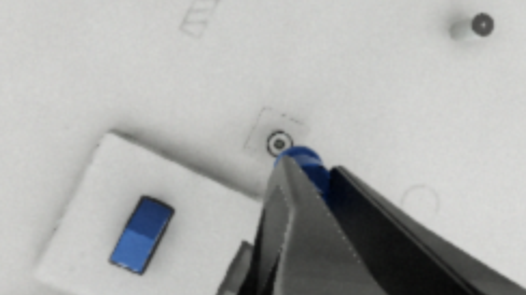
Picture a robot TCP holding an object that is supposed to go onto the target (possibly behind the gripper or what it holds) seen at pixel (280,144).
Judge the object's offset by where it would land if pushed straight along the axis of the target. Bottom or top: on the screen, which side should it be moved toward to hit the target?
top
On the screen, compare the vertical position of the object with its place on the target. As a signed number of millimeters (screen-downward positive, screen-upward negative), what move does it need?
-5 mm
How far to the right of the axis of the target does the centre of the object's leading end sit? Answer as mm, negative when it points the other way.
4
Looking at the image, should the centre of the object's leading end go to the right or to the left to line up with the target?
Left
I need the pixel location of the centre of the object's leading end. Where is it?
[297, 168]
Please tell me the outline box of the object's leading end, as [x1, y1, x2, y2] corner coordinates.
[272, 144, 321, 192]
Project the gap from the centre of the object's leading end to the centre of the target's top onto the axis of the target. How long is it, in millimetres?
Unclear when looking along the axis: about 9 to 27 mm. A look from the side would settle it.
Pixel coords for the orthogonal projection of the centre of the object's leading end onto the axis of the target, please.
[284, 150]
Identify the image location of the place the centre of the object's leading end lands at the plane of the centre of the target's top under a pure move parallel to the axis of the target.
[291, 162]
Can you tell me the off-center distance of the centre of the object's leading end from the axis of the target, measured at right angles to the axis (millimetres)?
7 mm
